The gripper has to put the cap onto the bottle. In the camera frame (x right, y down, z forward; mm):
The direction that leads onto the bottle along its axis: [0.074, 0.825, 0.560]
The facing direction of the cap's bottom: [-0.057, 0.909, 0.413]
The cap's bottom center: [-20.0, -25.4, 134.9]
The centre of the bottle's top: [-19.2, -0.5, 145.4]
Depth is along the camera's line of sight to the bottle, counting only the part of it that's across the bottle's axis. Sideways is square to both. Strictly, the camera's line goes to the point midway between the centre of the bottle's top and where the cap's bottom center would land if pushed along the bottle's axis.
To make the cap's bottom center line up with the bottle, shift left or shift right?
Left
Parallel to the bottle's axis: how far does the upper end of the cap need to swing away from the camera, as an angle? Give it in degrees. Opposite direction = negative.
-8
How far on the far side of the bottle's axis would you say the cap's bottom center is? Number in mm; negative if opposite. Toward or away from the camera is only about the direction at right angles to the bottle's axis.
5
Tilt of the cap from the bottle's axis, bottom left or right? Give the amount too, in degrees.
Left, 9°
